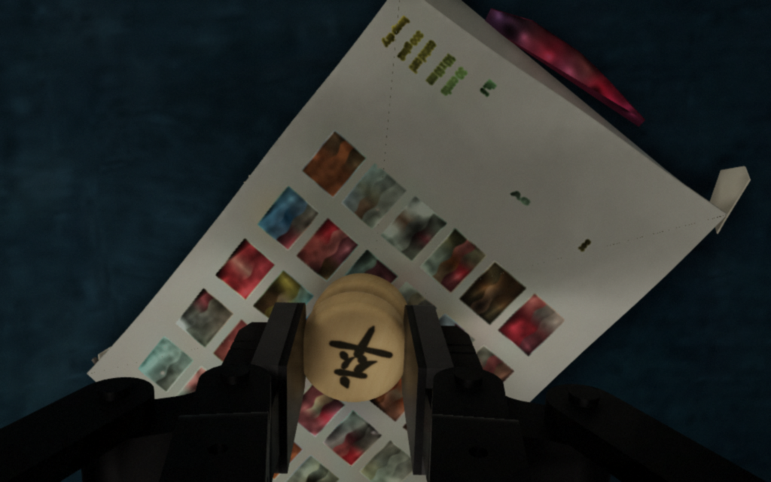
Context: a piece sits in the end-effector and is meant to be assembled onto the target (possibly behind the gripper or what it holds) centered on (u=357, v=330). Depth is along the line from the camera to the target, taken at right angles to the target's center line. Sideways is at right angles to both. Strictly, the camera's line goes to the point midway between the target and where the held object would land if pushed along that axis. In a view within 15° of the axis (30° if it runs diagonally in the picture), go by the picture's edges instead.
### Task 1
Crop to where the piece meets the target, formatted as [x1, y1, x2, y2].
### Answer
[300, 200, 510, 410]
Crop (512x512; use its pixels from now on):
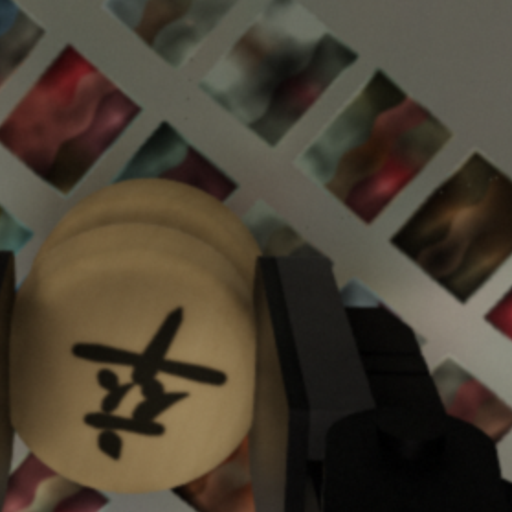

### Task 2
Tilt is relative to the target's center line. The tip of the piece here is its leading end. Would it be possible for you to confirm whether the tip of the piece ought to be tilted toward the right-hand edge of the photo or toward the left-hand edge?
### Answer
It ought to be tilted toward the right-hand edge.

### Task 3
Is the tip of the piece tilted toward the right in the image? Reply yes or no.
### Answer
no

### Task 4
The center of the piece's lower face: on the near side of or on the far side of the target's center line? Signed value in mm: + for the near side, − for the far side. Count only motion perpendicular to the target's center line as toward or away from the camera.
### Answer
0

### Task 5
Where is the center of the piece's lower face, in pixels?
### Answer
[133, 335]

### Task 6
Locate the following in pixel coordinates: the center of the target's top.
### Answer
[140, 317]

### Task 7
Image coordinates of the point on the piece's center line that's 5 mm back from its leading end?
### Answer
[133, 358]

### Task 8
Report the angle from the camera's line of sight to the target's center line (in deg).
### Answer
23°

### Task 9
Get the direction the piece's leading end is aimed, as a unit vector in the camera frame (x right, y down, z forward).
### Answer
[-0.03, -0.31, 0.95]

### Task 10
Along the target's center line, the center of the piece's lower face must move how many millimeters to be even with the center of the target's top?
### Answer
6 mm

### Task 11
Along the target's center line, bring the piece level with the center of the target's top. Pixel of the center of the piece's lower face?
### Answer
[144, 315]
